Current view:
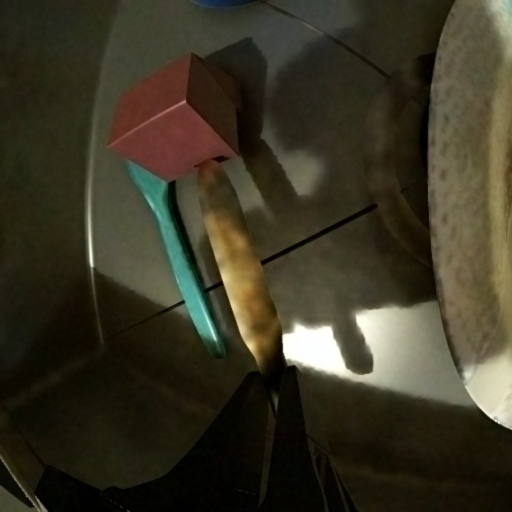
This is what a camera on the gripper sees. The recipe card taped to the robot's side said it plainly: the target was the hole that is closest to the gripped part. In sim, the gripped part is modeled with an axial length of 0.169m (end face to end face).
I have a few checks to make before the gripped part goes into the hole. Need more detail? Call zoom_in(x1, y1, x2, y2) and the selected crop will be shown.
zoom_in(150, 130, 310, 290)
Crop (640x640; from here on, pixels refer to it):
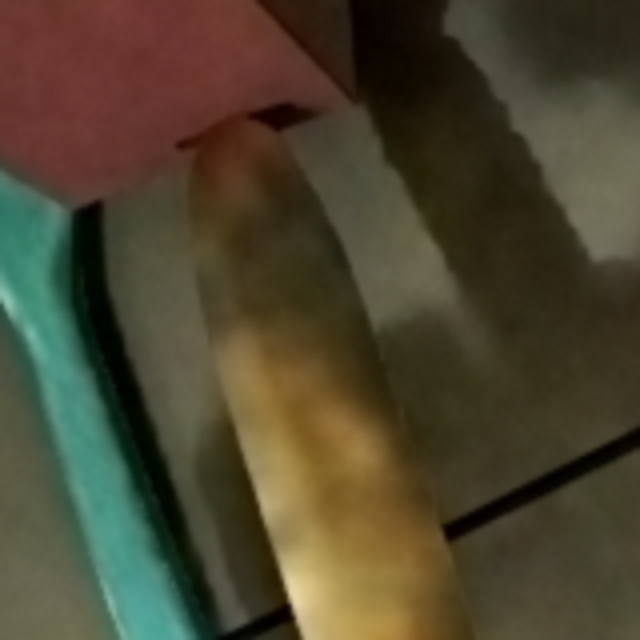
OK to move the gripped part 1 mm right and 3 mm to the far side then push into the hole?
No. Tilt the gripped part's tail end 14° left and 6° to the near side, pivoting on its leading end. Then make that move, and push it straight in.
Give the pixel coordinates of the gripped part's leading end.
(221, 120)
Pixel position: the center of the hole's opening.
(233, 126)
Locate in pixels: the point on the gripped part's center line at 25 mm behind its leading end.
(282, 326)
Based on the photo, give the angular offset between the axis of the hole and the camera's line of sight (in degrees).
56
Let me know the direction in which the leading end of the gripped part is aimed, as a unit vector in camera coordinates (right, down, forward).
[-0.31, -0.95, 0.09]
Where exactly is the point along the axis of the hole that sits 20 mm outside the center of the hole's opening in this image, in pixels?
(236, 283)
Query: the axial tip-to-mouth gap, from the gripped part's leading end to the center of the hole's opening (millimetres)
1
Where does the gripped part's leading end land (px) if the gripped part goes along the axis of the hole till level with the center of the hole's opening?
(221, 112)
